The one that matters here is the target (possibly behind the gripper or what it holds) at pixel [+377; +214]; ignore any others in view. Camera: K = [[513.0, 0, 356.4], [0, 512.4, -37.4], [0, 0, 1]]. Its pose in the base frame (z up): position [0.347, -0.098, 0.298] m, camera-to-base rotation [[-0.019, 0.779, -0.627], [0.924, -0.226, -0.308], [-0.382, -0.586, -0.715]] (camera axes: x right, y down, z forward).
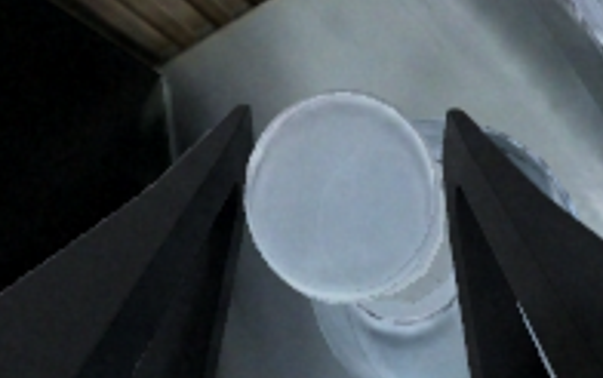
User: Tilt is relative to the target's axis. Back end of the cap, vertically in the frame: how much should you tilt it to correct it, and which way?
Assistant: 9.0°, up
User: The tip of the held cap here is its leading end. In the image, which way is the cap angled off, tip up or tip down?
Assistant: Tip up
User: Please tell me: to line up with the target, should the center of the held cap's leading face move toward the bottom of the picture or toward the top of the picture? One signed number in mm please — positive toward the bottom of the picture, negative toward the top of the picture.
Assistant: -0.2
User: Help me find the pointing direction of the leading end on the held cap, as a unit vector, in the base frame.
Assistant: [-0.15, -0.42, -0.90]
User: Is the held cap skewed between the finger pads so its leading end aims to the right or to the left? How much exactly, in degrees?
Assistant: left, 1.0°
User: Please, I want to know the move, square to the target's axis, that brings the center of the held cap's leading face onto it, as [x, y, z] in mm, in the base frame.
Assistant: [-0.2, 0.4, 0.0]
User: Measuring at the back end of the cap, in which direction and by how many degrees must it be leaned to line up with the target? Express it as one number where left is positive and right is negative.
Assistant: +24.5°
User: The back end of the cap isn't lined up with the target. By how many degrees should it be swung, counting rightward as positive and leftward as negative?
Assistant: -24.5°
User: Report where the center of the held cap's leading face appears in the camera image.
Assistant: [345, 195]
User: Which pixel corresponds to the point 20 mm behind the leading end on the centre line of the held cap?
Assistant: [348, 183]
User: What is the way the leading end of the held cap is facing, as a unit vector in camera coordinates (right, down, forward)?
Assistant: [-0.04, 0.50, 0.86]
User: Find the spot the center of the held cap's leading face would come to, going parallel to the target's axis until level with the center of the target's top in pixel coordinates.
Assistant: [376, 215]
